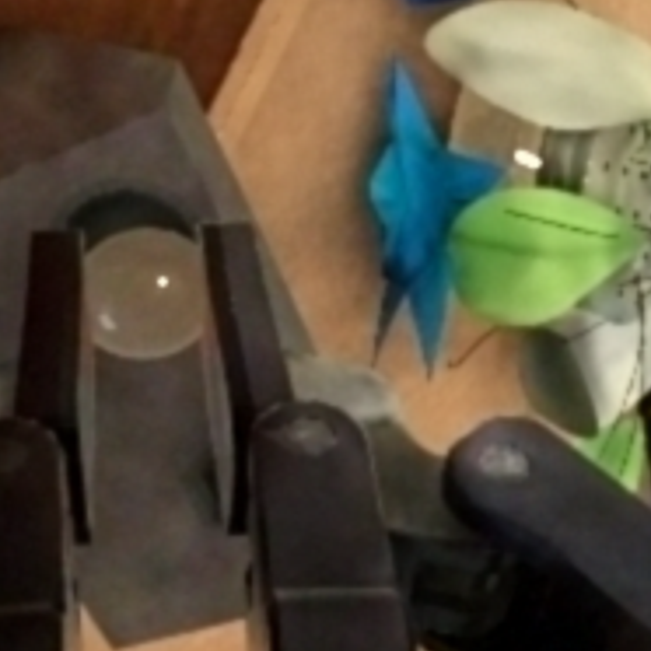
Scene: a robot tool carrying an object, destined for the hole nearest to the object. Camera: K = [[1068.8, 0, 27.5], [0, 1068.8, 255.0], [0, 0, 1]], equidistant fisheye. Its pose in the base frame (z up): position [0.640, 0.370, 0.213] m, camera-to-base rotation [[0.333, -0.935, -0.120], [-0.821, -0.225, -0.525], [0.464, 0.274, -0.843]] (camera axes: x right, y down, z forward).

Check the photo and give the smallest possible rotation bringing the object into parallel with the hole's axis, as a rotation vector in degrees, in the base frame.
[-10, 2, -6]
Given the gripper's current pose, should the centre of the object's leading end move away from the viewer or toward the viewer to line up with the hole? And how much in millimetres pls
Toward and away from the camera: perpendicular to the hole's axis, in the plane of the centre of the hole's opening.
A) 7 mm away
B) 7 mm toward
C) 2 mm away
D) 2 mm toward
A
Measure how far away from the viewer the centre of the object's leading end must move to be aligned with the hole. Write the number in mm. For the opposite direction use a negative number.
7
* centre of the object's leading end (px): (144, 277)
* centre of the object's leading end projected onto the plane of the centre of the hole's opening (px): (158, 217)
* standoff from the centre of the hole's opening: 20 mm
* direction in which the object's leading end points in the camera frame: [0.06, -0.57, 0.82]
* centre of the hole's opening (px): (126, 253)
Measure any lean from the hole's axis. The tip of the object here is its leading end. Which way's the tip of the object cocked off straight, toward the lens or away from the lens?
Toward
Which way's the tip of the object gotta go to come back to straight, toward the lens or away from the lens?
Away
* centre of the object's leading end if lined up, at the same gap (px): (108, 315)
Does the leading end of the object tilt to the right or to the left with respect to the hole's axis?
left
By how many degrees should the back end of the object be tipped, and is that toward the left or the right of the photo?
10°, toward the left.
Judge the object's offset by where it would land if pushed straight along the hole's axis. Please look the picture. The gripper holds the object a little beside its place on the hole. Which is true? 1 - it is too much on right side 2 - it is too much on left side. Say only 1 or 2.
1
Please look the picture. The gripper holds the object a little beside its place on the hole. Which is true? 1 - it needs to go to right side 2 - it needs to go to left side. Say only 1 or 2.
2
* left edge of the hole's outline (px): (59, 235)
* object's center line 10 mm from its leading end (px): (146, 322)
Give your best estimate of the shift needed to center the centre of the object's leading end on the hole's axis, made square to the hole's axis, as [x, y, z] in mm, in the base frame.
[-7.1, 0.5, -3.8]
